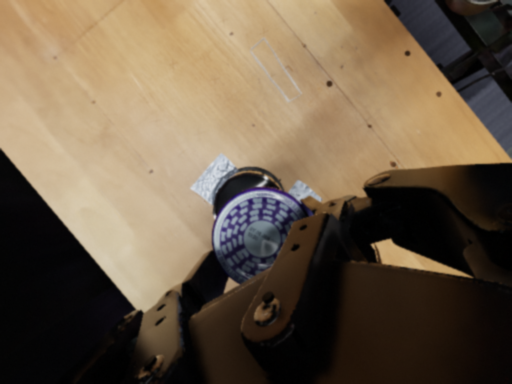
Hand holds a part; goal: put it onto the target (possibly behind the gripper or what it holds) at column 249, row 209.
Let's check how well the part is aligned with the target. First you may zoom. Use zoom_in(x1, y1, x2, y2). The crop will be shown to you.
zoom_in(180, 110, 380, 310)
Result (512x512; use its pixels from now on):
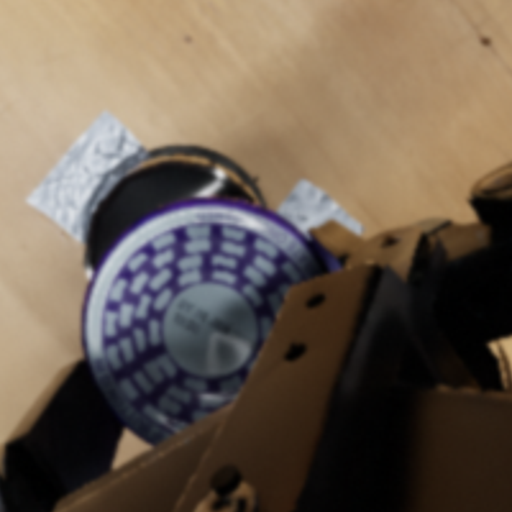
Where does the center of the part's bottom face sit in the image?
(211, 323)
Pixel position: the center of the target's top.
(177, 254)
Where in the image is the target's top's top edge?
(177, 159)
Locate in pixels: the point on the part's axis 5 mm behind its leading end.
(210, 327)
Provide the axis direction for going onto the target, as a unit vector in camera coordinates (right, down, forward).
[-0.02, 0.01, 1.00]
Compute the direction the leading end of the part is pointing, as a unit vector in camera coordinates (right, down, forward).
[0.09, -0.02, 1.00]
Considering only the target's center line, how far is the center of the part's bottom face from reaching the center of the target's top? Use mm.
Can't tell exactly when looking along the axis: about 17 to 33 mm. A side view would settle it.
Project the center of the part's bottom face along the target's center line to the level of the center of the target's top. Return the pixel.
(206, 303)
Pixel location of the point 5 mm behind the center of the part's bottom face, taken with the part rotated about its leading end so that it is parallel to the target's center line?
(212, 327)
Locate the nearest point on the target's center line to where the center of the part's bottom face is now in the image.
(176, 263)
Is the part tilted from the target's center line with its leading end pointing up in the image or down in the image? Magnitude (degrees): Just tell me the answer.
Up, 1 degree
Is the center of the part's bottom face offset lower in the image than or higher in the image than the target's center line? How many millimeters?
Lower, 15.8 mm
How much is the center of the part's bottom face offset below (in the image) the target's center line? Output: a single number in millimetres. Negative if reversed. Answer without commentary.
15.8
